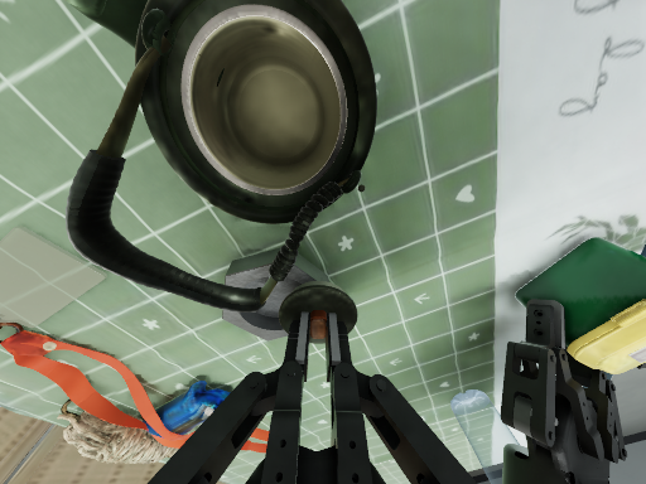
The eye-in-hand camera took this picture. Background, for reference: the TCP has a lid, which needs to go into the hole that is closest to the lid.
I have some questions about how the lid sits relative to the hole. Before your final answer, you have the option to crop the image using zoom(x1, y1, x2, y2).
zoom(170, 140, 440, 410)
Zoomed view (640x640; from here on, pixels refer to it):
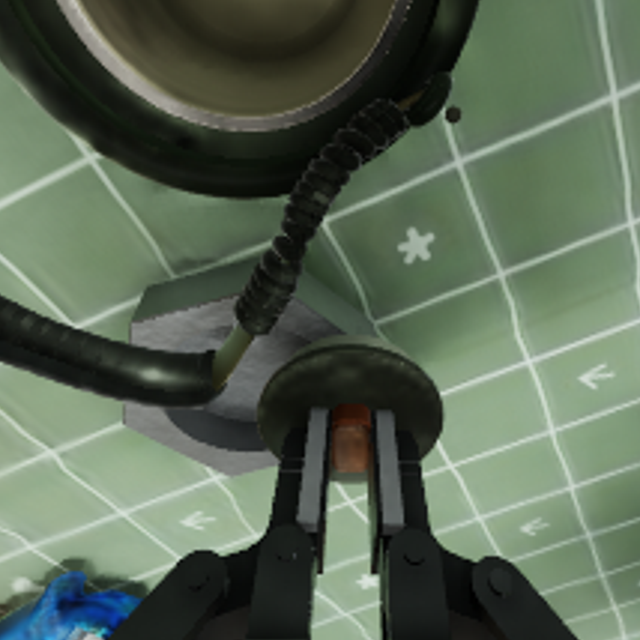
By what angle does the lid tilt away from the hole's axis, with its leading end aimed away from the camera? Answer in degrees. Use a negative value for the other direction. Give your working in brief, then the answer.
If it were straight, the lid would be seen about 47° from end-on
It's seen about 45° from end-on
Its rear end leans 47 - 45 = 2° closer to the camera, so its leading end points farther from the camera
=> 2
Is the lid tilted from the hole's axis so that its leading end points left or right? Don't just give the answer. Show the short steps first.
Leading end at [351, 390]
20 mm back along its center line: [350, 439]
If it were straight, that would be at [356, 440]
The difference has a component of 5.9 px left
At about 3.29 px/mm, that's 5.9 / 3.29 = 1.8 mm
Its rear end leans asin(1.8 / 20) = 5° that way, so its leading end points right
=> Right
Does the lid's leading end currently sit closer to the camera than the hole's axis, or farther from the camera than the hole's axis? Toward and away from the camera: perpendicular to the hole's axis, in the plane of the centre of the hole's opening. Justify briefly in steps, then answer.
Leading end at [351, 390], hole at [249, 393]
Gap along the axis ≈ 4.0 mm
Pushed straight in, it lands at [350, 381]
Its miss has a component of 9.4 px closer to the camera
Scale that way ≈ 2.12 px/mm
Offset = 9.4 / 2.12 = 4.4 mm
=> Closer
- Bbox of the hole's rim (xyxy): [157, 324, 338, 451]
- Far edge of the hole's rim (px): [253, 451]
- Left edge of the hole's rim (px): [157, 395]
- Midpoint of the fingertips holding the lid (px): [350, 448]
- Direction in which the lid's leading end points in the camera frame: [-0.01, -0.48, 0.88]
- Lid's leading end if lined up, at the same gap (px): [248, 402]
